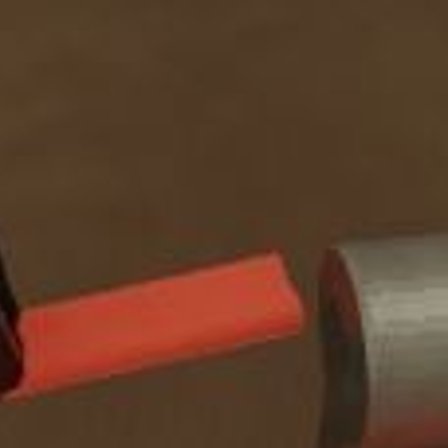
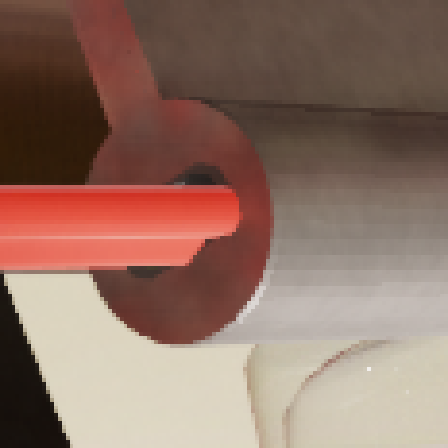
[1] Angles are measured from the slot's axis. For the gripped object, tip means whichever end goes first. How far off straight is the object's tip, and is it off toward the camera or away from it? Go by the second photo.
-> 7.7°, toward the camera

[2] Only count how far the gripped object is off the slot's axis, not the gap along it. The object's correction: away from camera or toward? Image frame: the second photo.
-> Away from the camera.
